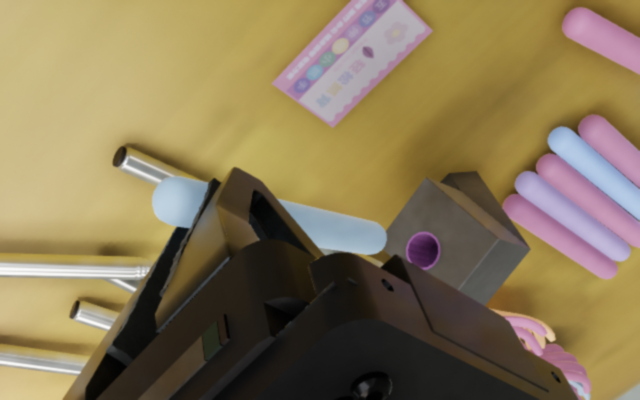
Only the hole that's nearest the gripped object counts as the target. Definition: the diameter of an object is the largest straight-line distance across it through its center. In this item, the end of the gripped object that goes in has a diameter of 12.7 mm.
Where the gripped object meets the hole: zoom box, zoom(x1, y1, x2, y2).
zoom(280, 160, 470, 350)
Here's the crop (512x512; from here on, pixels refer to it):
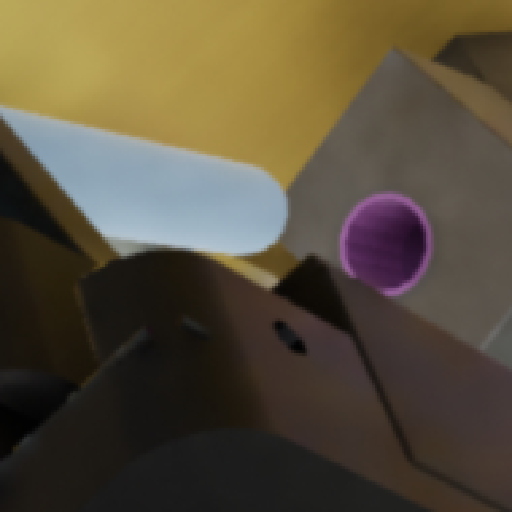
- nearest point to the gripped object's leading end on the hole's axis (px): (268, 216)
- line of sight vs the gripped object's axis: 30°
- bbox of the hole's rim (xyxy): [345, 198, 426, 290]
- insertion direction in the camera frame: [0.60, 0.17, 0.78]
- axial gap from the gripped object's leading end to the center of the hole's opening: 34 mm
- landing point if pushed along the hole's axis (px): (371, 240)
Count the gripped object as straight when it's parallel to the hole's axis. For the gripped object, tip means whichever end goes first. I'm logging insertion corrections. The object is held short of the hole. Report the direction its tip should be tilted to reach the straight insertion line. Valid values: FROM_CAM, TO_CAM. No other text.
TO_CAM
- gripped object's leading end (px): (254, 212)
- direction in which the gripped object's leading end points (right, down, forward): [0.56, 0.14, 0.82]
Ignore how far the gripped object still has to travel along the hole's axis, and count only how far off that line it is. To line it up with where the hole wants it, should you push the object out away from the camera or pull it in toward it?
Pull in
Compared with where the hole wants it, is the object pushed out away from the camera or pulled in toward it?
Pushed out
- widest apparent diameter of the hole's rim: 92 px
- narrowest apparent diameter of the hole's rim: 81 px
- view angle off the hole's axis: 29°
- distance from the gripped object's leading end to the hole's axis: 2 mm
